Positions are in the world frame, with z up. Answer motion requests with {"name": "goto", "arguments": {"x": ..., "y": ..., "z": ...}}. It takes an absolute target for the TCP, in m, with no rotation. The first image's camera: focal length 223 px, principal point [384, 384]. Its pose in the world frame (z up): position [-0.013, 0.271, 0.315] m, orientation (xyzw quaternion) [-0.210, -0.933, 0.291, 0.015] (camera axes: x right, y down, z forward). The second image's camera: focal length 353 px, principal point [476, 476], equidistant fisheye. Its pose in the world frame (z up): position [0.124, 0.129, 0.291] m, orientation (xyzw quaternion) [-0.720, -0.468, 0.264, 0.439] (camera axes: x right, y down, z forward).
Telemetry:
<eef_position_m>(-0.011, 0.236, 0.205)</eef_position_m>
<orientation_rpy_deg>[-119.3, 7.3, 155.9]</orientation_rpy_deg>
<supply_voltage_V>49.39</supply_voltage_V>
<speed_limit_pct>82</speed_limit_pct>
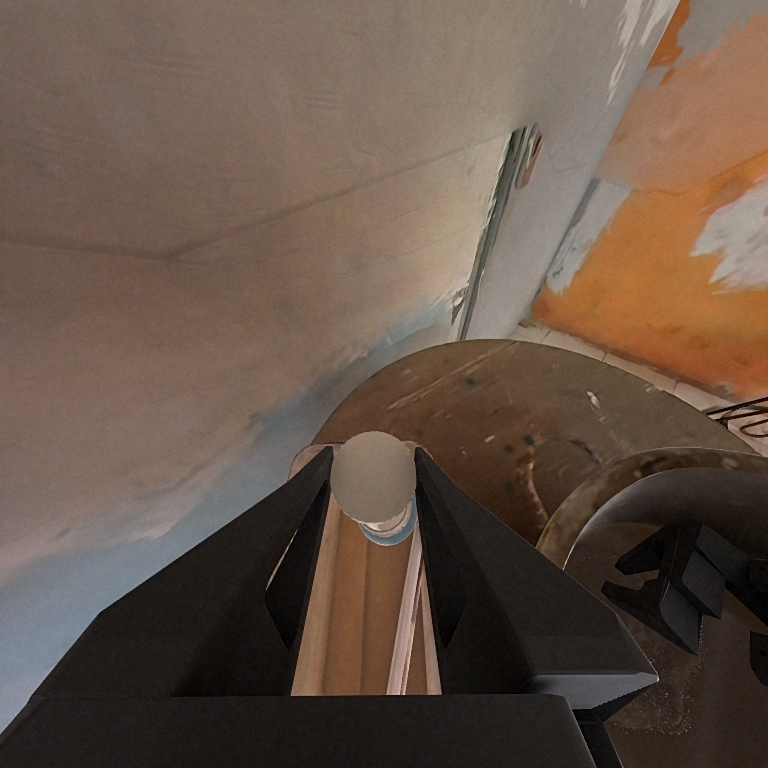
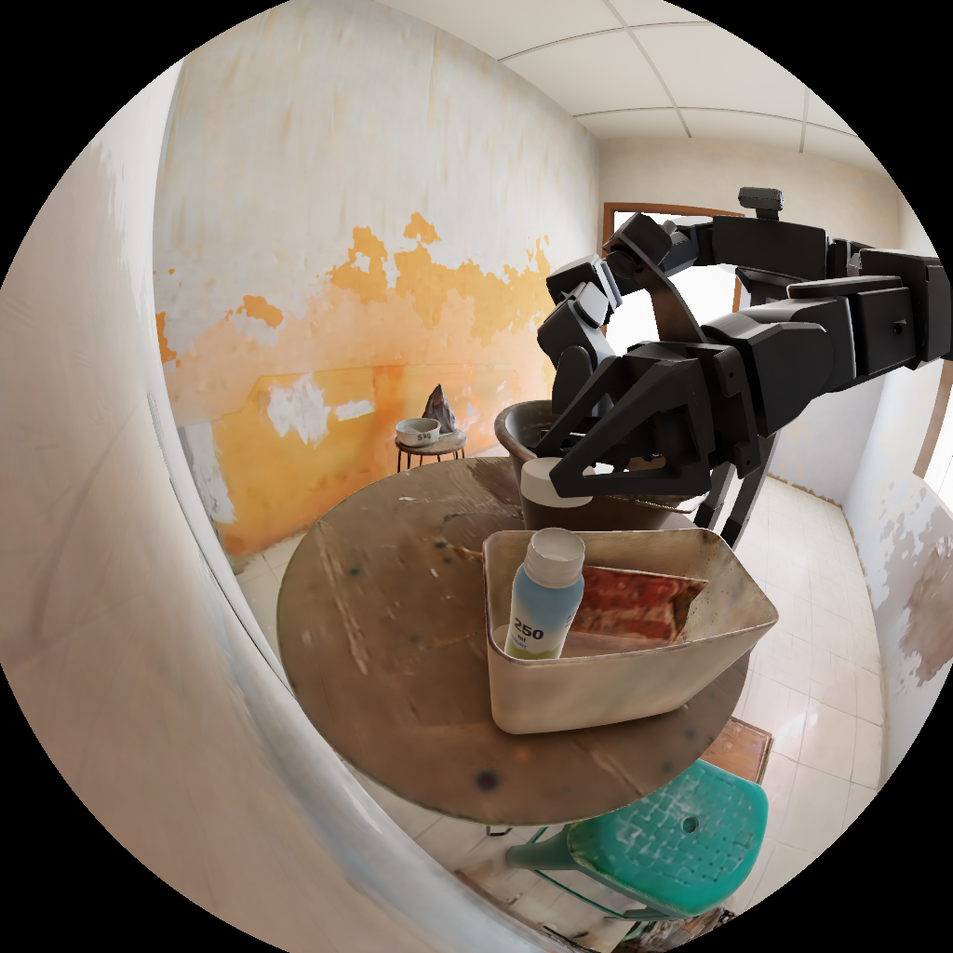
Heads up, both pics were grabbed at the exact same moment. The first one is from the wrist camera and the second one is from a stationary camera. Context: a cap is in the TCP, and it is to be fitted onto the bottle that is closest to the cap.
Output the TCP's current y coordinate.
0.236

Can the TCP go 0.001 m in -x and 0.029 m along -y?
{"name": "goto", "arguments": {"x": -0.012, "y": 0.207, "z": 0.205}}
